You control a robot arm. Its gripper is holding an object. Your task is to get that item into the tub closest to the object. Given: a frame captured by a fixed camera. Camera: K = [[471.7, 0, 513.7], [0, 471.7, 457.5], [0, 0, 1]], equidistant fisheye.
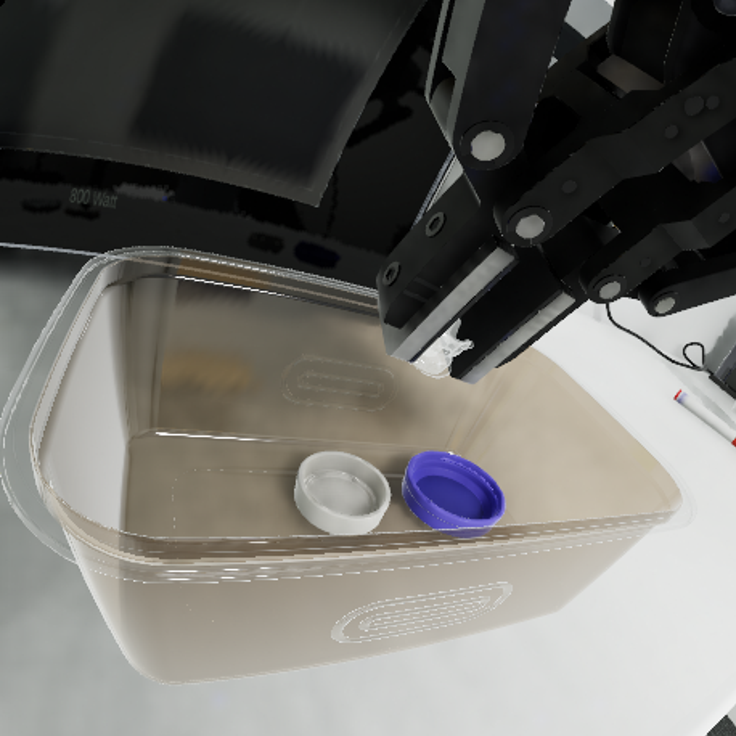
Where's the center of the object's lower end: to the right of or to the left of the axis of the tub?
Left

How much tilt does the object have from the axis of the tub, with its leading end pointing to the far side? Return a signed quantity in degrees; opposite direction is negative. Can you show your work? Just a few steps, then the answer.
If it were straight, the object would be seen about 70° from end-on
It's seen about 66° from end-on
Its top leans 70 - 66 = 4° to the near side, so its leading end points to the far side
=> 4

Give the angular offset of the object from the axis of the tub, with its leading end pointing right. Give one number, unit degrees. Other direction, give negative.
-17

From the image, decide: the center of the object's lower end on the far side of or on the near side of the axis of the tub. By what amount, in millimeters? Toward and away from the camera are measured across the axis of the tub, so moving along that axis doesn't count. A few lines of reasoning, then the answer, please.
Leading end at (417, 351), tub at (418, 371)
Gap along the axis ≈ 3.1 mm
Pushed straight in, it lands at (413, 362)
Its miss has a component of 6.1 px to the far side
Scale that way ≈ 1.49 px/mm
Offset = 6.1 / 1.49 = 4.1 mm
=> 4.1 mm to the far side
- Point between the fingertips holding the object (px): (423, 340)
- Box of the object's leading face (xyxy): [387, 324, 446, 380]
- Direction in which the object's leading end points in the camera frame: [-0.70, 0.58, 0.41]
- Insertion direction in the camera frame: [-0.47, 0.76, 0.44]
